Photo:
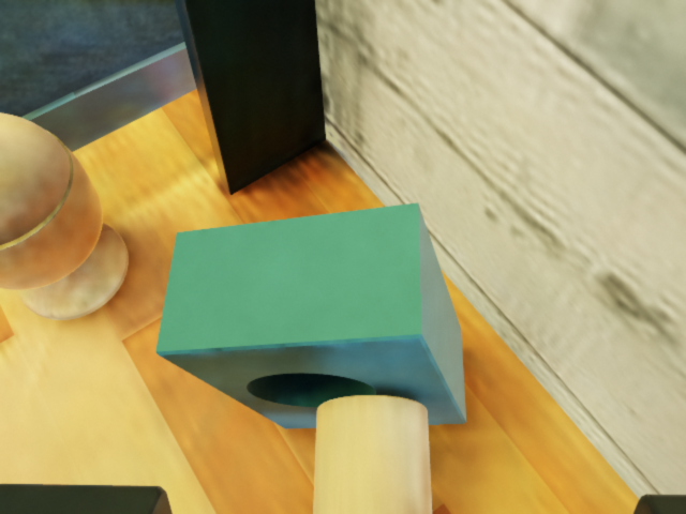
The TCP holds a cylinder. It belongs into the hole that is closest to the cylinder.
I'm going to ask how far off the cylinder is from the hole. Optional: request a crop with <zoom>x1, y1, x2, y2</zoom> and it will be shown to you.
<zoom>210, 154, 570, 514</zoom>
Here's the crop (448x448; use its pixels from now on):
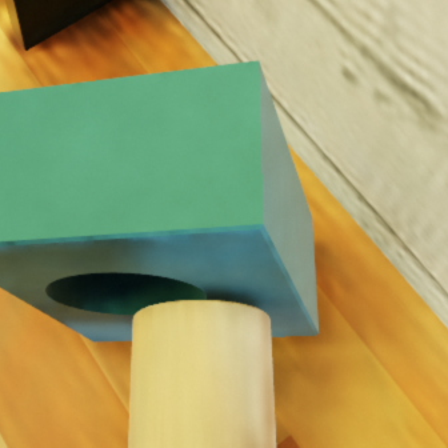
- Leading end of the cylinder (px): [201, 317]
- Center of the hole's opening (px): [126, 295]
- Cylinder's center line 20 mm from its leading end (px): [201, 417]
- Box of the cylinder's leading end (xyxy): [133, 298, 270, 333]
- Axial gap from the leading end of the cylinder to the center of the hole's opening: 3 mm
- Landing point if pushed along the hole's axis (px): [201, 303]
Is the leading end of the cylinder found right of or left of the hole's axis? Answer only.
Right
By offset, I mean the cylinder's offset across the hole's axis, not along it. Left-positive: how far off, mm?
-16 mm
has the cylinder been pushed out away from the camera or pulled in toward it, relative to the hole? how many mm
pushed out away from the camera, 4 mm
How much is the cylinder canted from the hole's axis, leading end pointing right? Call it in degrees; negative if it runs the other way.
-1
